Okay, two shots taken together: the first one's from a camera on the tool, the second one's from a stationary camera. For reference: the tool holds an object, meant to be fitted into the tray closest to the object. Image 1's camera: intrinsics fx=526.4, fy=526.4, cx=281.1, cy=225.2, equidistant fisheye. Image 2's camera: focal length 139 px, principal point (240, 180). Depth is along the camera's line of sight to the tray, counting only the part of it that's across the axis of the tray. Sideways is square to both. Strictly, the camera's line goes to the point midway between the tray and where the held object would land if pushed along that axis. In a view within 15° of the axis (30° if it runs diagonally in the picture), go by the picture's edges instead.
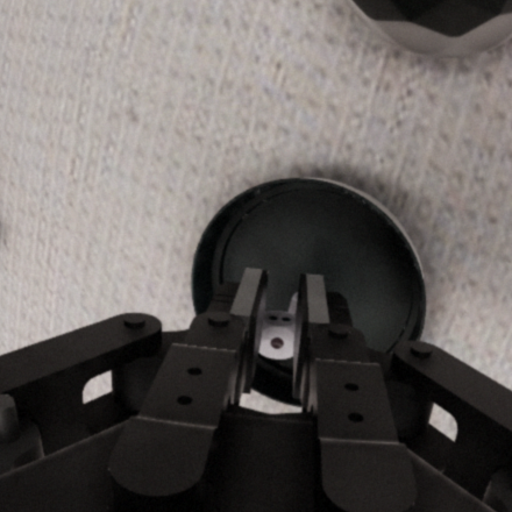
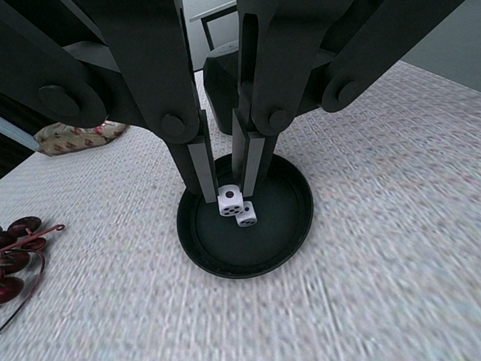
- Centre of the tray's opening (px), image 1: (301, 302)
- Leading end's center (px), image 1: (278, 326)
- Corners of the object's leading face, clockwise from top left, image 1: (262, 308), (298, 312), (294, 343), (260, 339)
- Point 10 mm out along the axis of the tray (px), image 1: (292, 312)
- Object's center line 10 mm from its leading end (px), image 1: (277, 341)
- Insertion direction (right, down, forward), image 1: [0.31, -0.20, 0.93]
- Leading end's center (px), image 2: (230, 205)
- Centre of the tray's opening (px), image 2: (238, 196)
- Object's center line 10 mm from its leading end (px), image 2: (229, 196)
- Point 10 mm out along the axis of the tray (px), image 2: (234, 187)
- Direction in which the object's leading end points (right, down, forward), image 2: [-0.05, 0.61, 0.79]
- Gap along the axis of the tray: 5.7 mm
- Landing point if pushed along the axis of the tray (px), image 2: (232, 210)
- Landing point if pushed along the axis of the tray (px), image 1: (284, 320)
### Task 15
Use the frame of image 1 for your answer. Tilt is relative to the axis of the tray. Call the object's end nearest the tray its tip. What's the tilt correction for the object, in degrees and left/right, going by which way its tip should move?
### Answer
15.7° right
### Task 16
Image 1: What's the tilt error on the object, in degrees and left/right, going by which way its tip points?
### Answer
15.7° left
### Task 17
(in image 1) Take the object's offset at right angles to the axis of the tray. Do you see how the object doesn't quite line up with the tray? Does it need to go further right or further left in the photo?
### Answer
It needs to go further right.
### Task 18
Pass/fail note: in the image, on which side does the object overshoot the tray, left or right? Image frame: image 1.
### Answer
Left
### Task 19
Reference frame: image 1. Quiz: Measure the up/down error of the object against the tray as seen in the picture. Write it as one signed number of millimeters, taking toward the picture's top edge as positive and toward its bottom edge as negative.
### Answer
-7.1 mm
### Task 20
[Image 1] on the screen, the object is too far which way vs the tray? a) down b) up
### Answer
a
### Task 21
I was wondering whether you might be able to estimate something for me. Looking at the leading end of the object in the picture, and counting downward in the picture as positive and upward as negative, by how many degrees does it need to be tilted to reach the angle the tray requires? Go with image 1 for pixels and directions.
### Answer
+4.0°
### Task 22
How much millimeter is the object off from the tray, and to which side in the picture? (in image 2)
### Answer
6.8 mm to the left
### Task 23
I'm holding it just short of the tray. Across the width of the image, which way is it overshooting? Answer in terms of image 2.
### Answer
To the left.
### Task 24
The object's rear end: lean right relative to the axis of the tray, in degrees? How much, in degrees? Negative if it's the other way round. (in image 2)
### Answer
14.9
